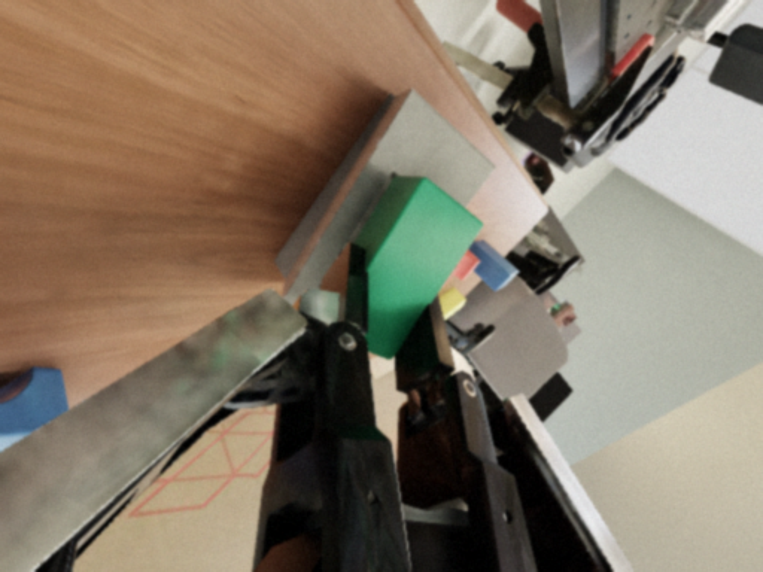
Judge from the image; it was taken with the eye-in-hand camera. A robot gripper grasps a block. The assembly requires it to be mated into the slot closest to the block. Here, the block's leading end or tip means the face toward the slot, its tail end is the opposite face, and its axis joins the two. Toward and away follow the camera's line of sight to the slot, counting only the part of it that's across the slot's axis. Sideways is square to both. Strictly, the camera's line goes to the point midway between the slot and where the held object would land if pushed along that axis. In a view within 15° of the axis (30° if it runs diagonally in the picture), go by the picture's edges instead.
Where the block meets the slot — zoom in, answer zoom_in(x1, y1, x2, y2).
zoom_in(260, 100, 530, 370)
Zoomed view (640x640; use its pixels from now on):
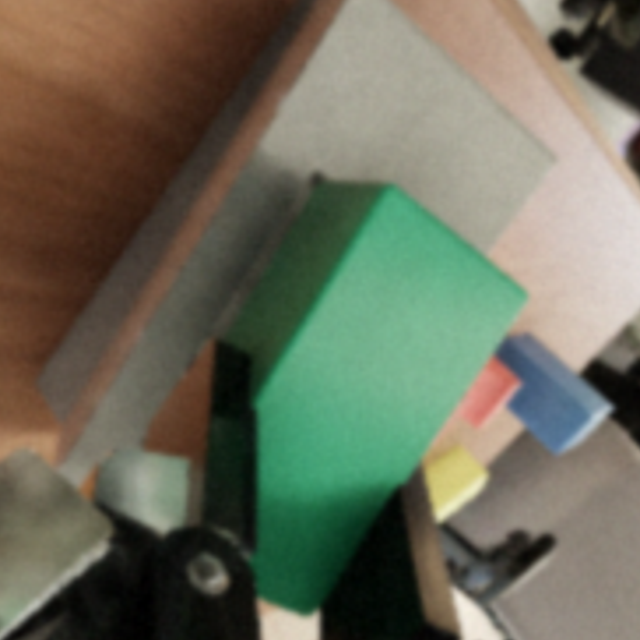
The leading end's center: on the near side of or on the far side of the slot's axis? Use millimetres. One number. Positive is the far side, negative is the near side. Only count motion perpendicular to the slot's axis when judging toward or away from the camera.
-0.2
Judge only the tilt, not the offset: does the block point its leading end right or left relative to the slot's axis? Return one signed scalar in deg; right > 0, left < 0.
-7
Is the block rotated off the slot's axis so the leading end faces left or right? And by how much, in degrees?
7 deg left
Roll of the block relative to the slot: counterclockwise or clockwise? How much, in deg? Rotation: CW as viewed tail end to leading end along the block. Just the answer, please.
0 deg
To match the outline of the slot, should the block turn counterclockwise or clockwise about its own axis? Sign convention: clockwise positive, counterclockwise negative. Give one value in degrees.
0
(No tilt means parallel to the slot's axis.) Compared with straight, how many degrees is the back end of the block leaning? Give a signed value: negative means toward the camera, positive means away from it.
-3°
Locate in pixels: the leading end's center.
(291, 372)
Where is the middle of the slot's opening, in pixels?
(285, 358)
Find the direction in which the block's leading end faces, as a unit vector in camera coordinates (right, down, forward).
[-0.27, -0.35, 0.89]
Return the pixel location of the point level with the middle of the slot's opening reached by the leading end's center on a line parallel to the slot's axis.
(284, 357)
